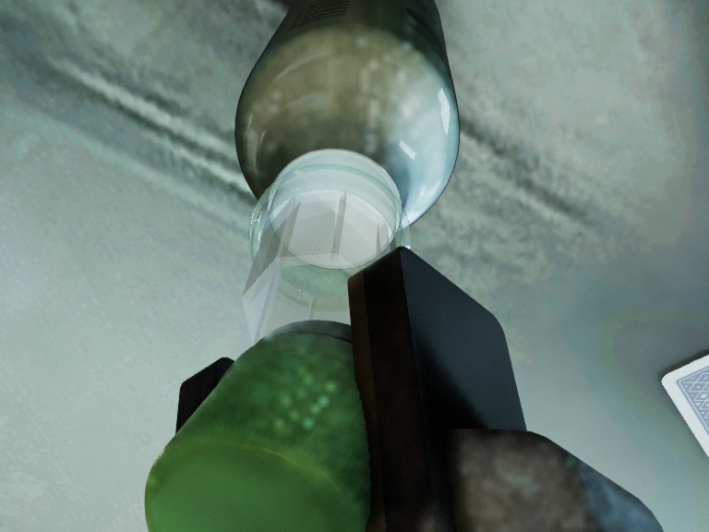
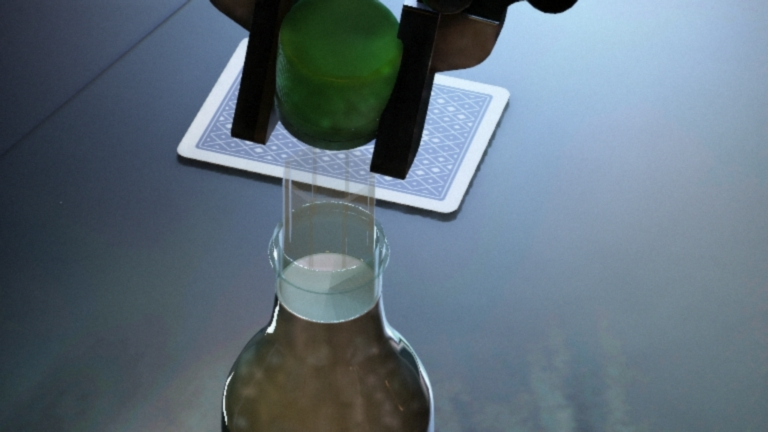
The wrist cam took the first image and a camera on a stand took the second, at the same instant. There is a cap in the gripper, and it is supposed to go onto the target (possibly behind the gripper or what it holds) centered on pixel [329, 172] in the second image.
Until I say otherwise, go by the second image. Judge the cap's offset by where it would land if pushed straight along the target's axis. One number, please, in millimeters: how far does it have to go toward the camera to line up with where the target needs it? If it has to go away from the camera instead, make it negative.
+4.8 mm

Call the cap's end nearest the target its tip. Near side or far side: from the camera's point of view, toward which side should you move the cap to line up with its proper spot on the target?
Near side

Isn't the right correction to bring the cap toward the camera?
Yes

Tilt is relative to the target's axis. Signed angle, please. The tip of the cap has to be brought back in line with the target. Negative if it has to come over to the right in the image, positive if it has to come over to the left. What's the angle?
-4.2°

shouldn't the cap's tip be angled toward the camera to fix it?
yes

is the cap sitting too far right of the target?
yes

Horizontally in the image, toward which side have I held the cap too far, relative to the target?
The right.

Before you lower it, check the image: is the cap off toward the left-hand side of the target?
No
